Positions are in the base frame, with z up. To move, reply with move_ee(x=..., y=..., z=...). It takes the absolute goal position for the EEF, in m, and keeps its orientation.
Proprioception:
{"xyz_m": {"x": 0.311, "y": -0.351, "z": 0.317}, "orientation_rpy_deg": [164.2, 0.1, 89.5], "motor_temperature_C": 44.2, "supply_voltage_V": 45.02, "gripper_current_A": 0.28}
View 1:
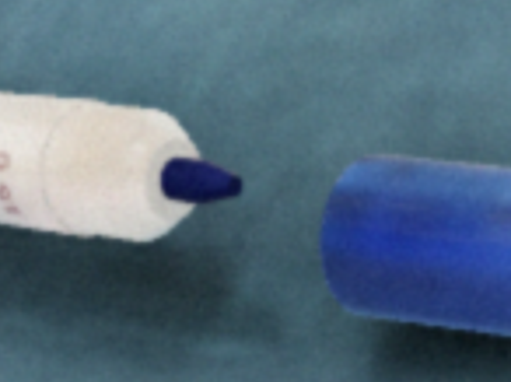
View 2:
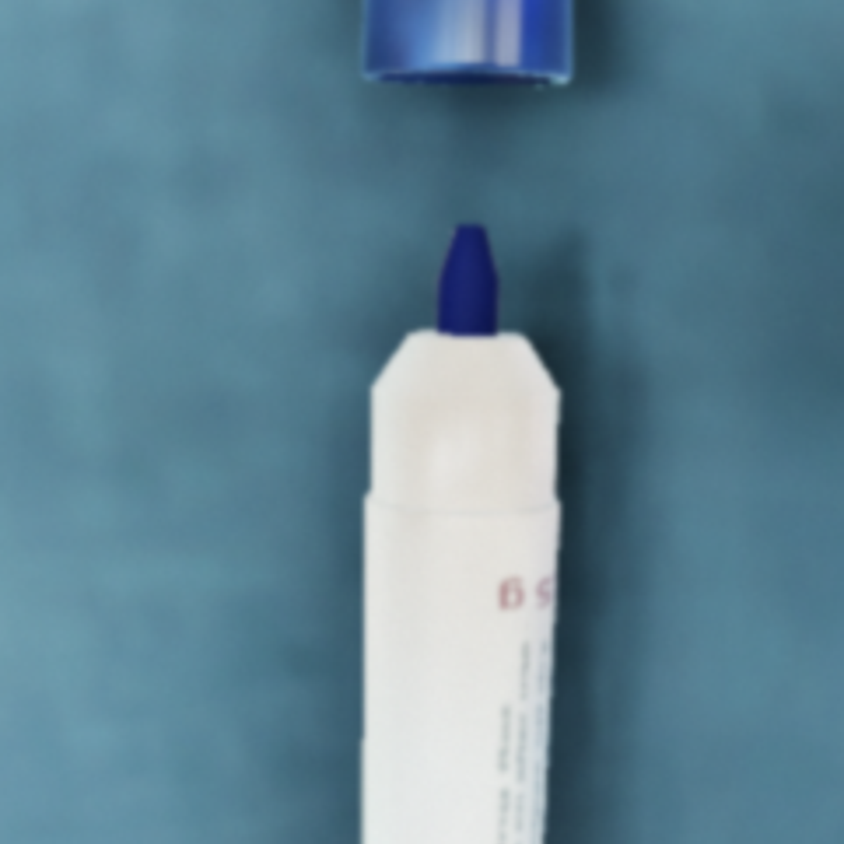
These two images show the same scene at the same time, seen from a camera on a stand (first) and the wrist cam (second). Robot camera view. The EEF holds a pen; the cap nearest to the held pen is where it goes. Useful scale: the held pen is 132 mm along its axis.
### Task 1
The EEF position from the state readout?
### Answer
{"x": 0.311, "y": -0.351, "z": 0.317}
